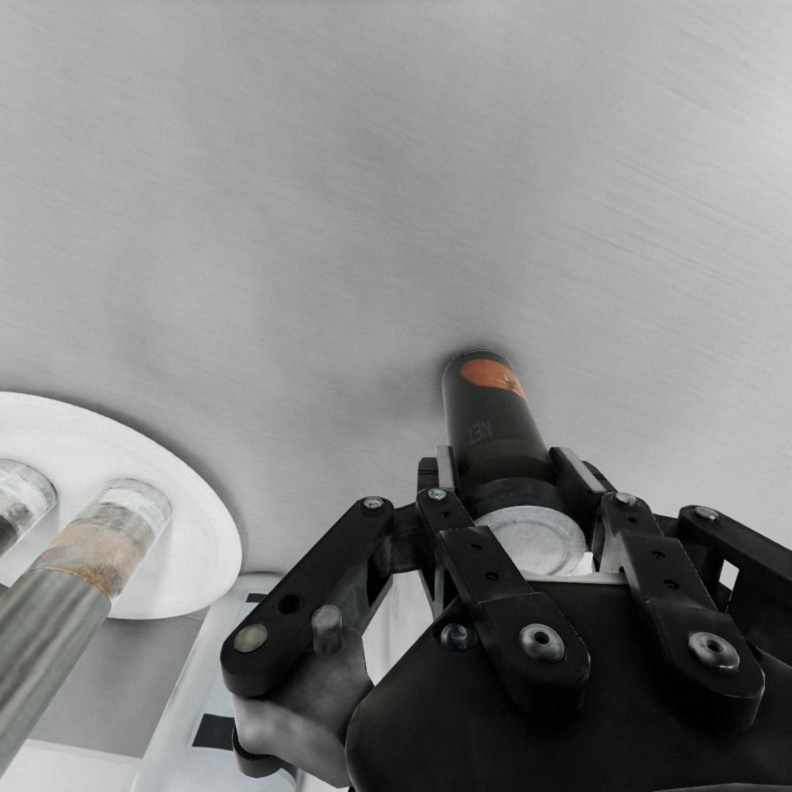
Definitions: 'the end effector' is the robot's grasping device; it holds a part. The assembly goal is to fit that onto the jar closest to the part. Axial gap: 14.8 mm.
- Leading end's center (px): [511, 521]
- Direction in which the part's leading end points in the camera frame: [0.04, -0.52, 0.85]
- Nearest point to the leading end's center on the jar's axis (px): [514, 527]

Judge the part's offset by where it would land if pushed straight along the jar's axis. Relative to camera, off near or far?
Near
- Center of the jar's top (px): [507, 496]

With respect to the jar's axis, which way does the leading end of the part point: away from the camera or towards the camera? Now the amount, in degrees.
0°

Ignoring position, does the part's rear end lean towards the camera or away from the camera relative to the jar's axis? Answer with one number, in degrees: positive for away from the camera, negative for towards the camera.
0
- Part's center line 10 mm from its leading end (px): [517, 545]
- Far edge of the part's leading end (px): [520, 558]

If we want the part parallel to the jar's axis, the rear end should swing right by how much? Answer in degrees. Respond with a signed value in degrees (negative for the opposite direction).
0

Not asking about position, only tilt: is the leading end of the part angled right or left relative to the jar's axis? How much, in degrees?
0°
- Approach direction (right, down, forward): [0.04, -0.53, 0.85]
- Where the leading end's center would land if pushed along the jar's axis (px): [503, 489]
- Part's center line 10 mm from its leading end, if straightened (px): [517, 545]
